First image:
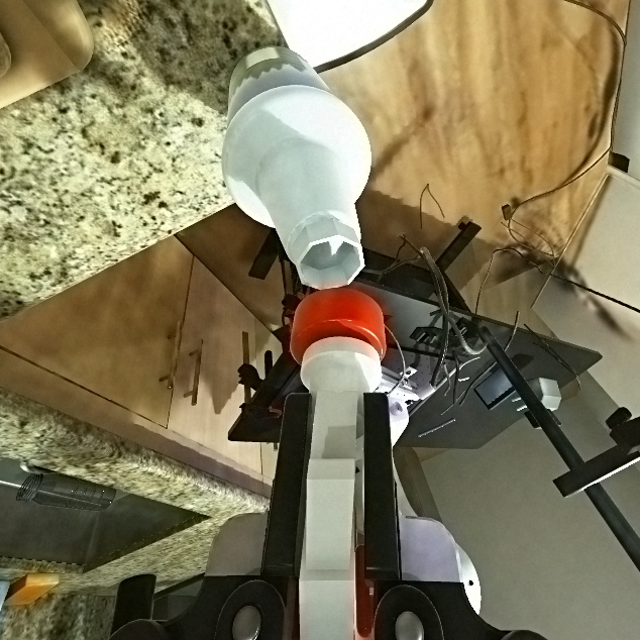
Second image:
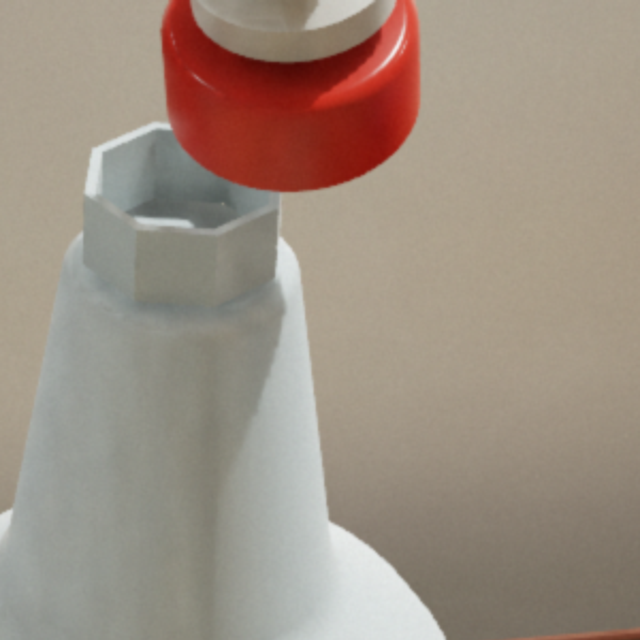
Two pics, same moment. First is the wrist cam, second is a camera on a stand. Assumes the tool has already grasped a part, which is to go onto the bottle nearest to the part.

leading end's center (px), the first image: (338, 320)
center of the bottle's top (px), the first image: (330, 264)
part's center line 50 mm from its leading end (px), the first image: (334, 466)
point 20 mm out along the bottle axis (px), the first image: (342, 302)
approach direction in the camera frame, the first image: [-0.23, -0.60, 0.76]
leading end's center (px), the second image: (293, 98)
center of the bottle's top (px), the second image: (184, 178)
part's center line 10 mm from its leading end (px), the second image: (290, 44)
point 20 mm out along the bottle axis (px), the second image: (189, 50)
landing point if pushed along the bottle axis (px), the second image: (287, 198)
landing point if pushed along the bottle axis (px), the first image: (330, 291)

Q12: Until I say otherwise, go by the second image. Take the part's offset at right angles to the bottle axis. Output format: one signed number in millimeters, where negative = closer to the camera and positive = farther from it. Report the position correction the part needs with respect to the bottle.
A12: 3.5

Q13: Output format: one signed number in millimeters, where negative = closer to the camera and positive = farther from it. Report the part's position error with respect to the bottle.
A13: -3.5

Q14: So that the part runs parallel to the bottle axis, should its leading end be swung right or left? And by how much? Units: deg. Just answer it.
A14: left, 5 degrees

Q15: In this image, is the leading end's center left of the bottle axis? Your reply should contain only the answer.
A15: no

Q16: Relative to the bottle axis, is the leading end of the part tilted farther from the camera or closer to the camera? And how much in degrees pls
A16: farther, 13 degrees

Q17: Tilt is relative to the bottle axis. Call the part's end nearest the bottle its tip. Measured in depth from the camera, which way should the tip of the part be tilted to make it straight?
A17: Toward the camera
